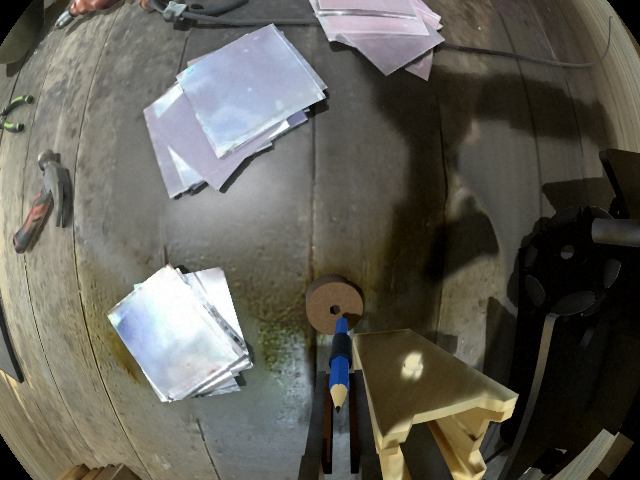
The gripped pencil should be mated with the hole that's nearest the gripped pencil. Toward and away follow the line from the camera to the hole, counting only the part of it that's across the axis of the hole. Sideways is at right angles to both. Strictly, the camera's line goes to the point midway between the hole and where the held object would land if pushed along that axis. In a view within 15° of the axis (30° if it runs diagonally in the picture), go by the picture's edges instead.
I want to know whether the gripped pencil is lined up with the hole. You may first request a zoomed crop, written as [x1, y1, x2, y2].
[280, 280, 380, 380]
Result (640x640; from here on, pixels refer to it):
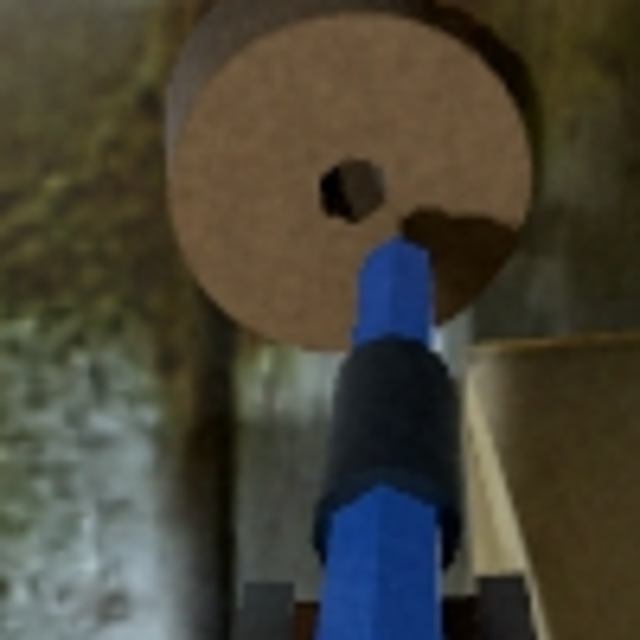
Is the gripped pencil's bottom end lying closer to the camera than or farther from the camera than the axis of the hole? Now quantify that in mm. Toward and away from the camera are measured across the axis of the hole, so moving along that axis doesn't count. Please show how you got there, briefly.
Leading end at (397, 271), hole at (353, 190)
Gap along the axis ≈ 25.3 mm
Pushed straight in, it lands at (370, 203)
Its miss has a component of 18.3 px farther from the camera
Scale that way ≈ 6.59 px/mm
Offset = 18.3 / 6.59 = 2.8 mm
Answer: farther, 2.8 mm
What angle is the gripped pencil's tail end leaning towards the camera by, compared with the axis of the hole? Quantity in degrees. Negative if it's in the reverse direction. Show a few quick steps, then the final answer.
If it were straight, the gripped pencil would be seen about 24° from end-on
It's seen about 15° from end-on
Its tail end leans 24 - 15 = 9° closer to the camera, so its leading end points farther from the camera
Answer: 9
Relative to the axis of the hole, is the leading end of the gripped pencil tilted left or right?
right
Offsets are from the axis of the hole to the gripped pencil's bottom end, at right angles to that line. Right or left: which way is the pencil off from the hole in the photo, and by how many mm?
Right, 1.5 mm
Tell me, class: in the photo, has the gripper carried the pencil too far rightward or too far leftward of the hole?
It has carried it too far rightward.
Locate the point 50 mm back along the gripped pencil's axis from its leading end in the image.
(392, 406)
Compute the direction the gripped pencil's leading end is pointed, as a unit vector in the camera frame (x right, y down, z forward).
[0.09, 0.05, 0.99]
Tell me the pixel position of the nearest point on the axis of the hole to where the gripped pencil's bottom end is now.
(379, 256)
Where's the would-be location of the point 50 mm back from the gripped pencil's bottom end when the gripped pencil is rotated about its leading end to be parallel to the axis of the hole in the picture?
(473, 460)
